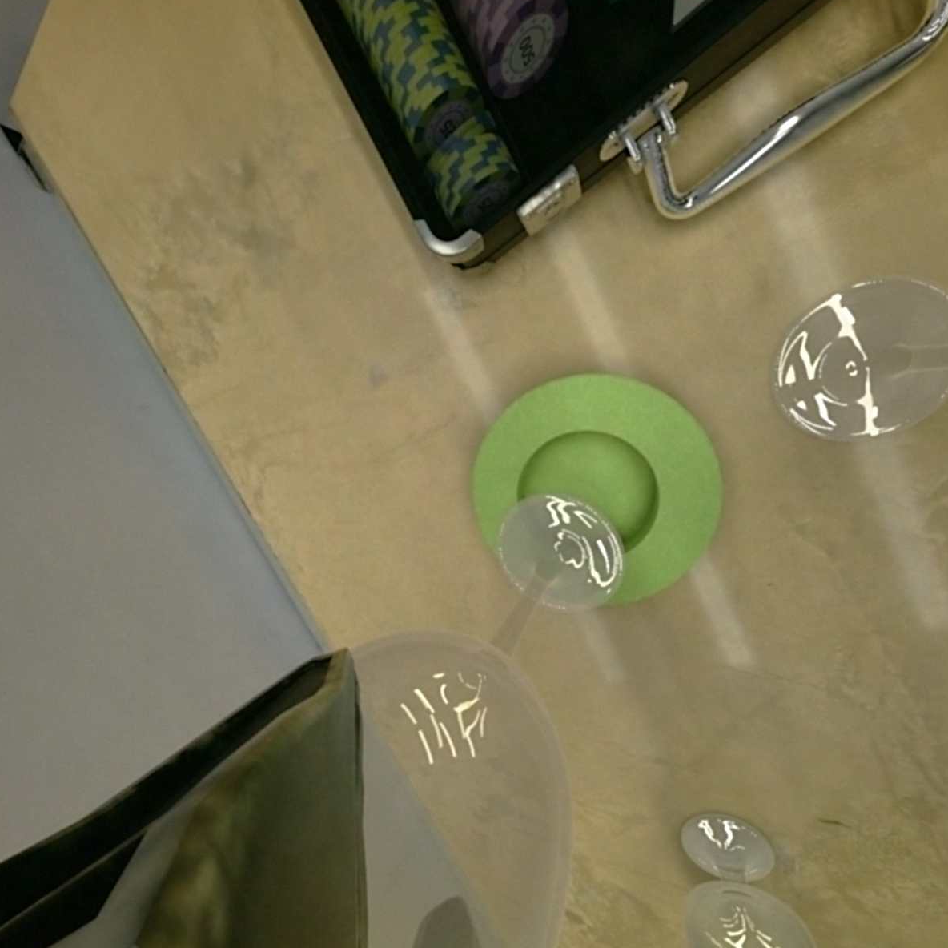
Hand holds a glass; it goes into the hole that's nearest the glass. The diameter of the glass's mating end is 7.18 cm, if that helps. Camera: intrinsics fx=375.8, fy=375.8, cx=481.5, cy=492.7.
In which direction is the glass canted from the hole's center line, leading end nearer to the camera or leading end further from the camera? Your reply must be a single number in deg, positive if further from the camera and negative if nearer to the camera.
-4
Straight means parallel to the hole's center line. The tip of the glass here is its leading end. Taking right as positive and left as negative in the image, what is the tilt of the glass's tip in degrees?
6°
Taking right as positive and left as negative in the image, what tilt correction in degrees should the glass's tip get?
-6°
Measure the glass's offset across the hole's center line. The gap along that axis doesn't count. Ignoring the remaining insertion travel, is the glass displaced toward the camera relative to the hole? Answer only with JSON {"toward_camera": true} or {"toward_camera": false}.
{"toward_camera": false}
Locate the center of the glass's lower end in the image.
(557,553)
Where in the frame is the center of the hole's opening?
(583,499)
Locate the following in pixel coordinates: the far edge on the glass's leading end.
(542,603)
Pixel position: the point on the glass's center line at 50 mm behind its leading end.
(528,601)
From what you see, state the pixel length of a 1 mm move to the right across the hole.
1.9
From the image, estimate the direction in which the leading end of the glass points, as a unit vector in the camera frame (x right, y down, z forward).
[0.43, -0.30, 0.85]
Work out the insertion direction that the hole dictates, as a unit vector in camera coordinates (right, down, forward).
[0.32, -0.27, 0.91]
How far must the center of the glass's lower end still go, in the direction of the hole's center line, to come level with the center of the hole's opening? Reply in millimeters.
5.2 mm
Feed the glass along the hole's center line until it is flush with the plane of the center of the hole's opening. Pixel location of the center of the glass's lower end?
(558,549)
